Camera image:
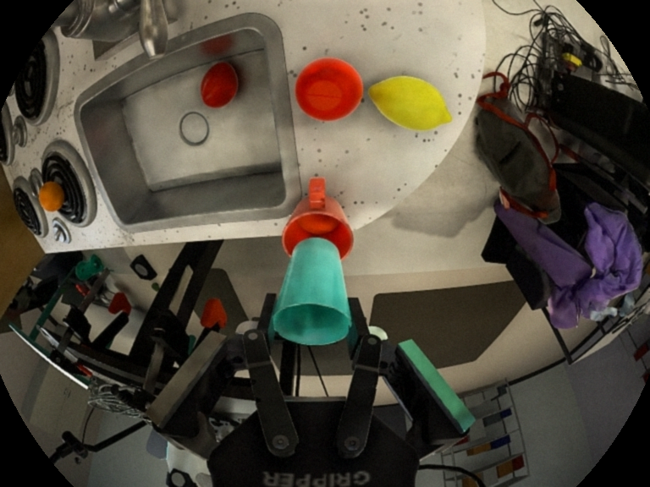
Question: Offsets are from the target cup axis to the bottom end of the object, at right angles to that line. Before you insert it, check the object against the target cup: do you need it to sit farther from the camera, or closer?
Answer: Closer
